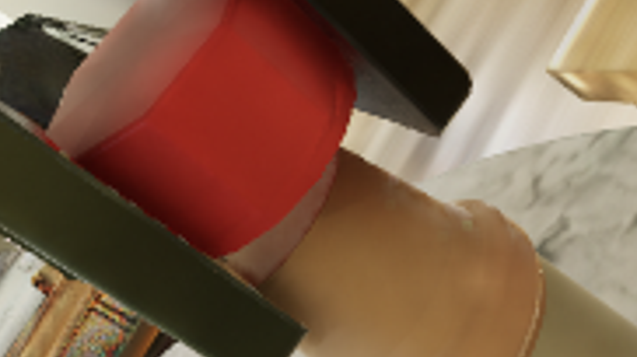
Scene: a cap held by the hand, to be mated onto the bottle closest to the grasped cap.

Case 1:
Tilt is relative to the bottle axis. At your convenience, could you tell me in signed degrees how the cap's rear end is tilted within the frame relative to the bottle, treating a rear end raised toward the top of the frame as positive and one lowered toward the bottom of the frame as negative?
+4°
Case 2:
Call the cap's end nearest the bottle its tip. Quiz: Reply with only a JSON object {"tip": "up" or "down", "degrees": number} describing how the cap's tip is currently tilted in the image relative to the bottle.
{"tip": "down", "degrees": 4}
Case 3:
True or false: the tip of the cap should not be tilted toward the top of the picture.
False
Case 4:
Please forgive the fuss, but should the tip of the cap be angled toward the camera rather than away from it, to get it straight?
Yes
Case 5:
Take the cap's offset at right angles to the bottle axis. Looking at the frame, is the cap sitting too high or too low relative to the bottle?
Too high
